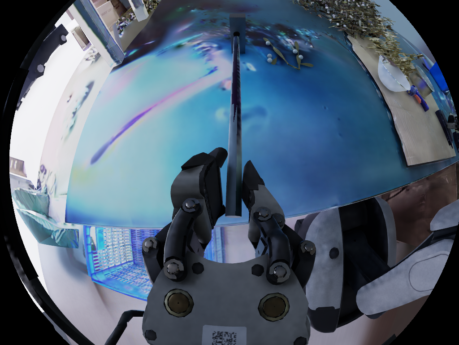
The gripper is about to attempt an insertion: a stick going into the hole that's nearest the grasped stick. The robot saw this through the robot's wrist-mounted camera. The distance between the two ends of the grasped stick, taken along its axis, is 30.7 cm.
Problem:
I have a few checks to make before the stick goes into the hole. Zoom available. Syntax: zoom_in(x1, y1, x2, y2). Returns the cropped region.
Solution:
zoom_in(190, 0, 290, 100)
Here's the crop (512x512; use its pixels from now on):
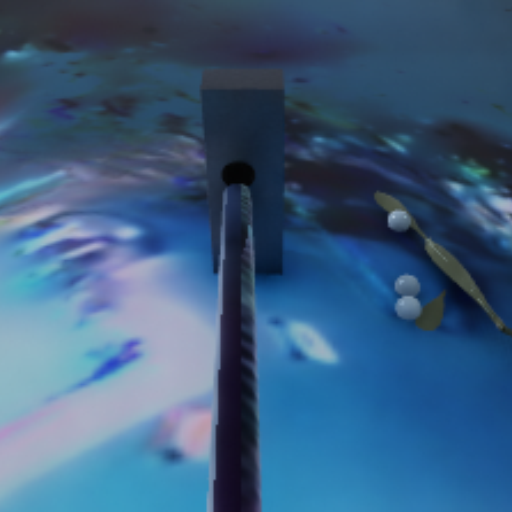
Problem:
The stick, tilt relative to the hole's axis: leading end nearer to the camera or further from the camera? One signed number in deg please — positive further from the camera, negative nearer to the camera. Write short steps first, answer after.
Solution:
If it were straight, the stick would be seen about 29° from end-on
It's seen about 19° from end-on
Its back end leans 29 - 19 = 10° nearer to the camera, so its leading end points further from the camera
=> 10
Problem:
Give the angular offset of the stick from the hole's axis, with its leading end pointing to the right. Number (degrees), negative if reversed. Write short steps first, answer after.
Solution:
Leading end at (237, 195)
50 mm back along its center line: (237, 241)
If it were straight, that would be at (233, 262)
The difference has a component of 2.4 px to the right
At about 3.08 px/mm, that's 2.4 / 3.08 = 0.8 mm
Its back end leans asin(0.8 / 50) = 1° that way, so its leading end points to the left
=> -1
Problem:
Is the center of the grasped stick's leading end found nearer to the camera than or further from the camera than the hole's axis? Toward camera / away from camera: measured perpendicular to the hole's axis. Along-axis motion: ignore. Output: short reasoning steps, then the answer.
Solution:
Leading end at (237, 195), hole at (238, 175)
Gap along the axis ≈ 3.6 mm
Pushed straight in, it lands at (237, 191)
Its miss has a component of 16.1 px further from the camera
Scale that way ≈ 2.13 px/mm
Offset = 16.1 / 2.13 = 7.6 mm
=> further
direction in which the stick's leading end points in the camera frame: [0.03, -0.92, 0.40]
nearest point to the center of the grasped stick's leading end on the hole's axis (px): (238, 179)
